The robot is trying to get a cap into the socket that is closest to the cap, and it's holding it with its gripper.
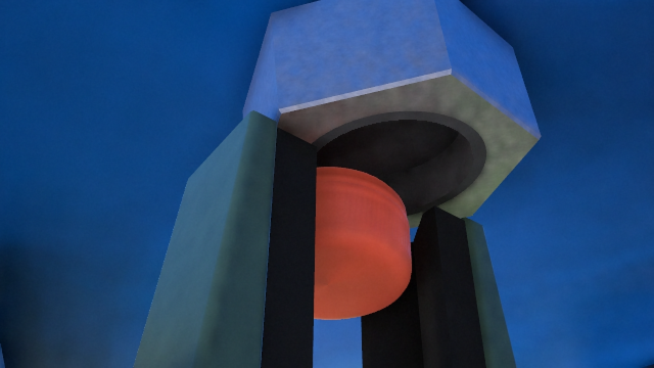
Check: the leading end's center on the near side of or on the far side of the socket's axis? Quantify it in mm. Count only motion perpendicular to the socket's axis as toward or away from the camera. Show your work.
Leading end at x=330, y=213, socket at x=389, y=171
Gap along the axis ≈ 3.7 mm
Pushed straight in, it lands at x=328, y=196
Its miss has a component of 15.7 px to the far side
Scale that way ≈ 2.92 px/mm
Offset = 15.7 / 2.92 = 5.4 mm
Answer: Far side, 5.4 mm

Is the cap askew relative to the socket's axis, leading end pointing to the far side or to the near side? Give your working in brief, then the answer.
If it were straight, the cap would be seen about 60° from end-on
It's seen about 53° from end-on
Its back end leans 60 - 53 = 7° to the near side, so its leading end points to the far side
Answer: Far side

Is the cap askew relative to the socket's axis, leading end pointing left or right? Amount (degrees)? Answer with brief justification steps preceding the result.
Leading end at x=330, y=213
10 mm back along its center line: x=328, y=260
If it were straight, that would be at x=335, y=263
The difference has a component of 6.0 px left
At about 5.77 px/mm, that's 6.0 / 5.77 = 1.0 mm
Its back end leans asin(1.0 / 10) = 6° that way, so its leading end points right
Answer: Right, 6 degrees
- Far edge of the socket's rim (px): x=392, y=213
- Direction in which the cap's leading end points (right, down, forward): [0.02, -0.77, 0.64]
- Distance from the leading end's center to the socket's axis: 12.8 mm
